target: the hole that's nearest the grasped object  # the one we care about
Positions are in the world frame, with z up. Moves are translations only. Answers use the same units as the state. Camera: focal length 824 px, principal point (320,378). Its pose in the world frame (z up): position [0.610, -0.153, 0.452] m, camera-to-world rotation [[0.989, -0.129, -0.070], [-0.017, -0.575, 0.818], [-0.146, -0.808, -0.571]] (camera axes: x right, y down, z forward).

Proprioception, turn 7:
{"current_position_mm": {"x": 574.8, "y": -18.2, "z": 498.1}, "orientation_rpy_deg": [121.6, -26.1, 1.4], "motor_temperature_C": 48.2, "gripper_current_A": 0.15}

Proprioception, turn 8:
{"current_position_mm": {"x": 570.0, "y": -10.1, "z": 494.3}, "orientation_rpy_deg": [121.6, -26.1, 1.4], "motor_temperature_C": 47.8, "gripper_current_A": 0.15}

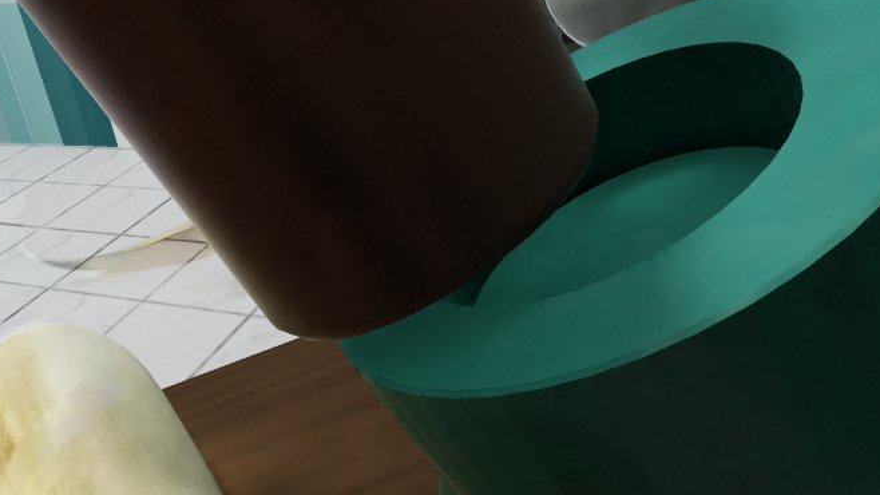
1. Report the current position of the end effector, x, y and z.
{"x": 570.0, "y": -10.1, "z": 494.3}
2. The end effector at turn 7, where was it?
{"x": 574.8, "y": -18.2, "z": 498.1}
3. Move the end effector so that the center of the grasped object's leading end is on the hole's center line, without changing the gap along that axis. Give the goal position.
{"x": 593.3, "y": -11.6, "z": 505.6}
